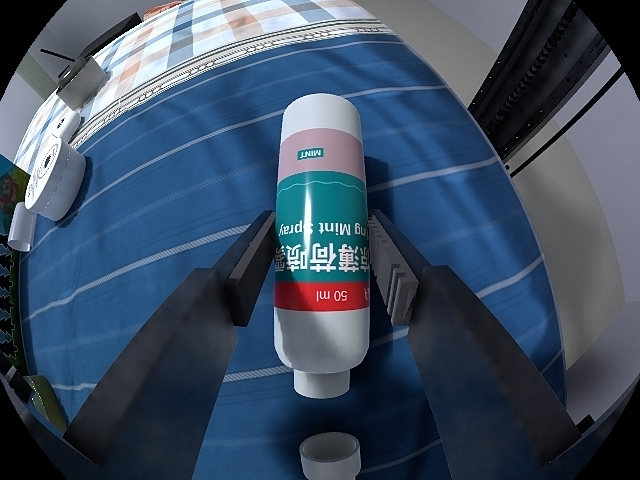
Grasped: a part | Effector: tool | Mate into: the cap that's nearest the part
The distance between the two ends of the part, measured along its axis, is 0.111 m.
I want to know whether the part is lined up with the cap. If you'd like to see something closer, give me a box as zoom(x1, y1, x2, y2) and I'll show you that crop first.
zoom(170, 130, 510, 470)
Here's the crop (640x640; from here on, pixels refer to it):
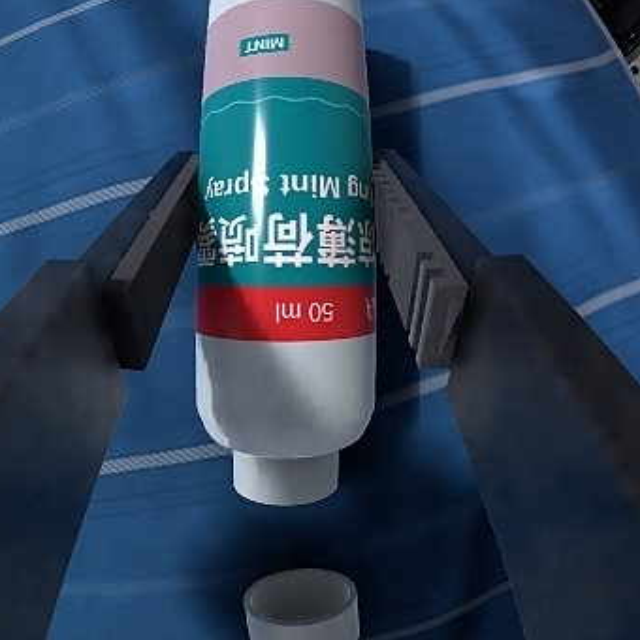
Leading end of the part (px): (285, 482)
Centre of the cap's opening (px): (299, 595)
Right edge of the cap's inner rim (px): (350, 588)
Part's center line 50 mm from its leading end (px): (285, 235)
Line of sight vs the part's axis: 65°
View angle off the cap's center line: 56°
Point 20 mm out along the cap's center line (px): (291, 521)
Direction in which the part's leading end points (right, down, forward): [0.00, 0.99, -0.17]
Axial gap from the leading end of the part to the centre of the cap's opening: 29.9 mm
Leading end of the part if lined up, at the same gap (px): (286, 479)
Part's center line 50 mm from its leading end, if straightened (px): (261, 239)
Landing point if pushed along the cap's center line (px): (299, 599)
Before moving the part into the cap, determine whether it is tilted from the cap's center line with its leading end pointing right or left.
Left
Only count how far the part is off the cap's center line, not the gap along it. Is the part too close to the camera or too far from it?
Too close
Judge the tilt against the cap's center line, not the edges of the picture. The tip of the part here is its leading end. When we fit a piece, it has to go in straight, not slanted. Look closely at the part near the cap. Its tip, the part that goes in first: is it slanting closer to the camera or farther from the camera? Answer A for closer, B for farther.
B
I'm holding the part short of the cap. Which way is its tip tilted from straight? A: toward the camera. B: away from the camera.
B
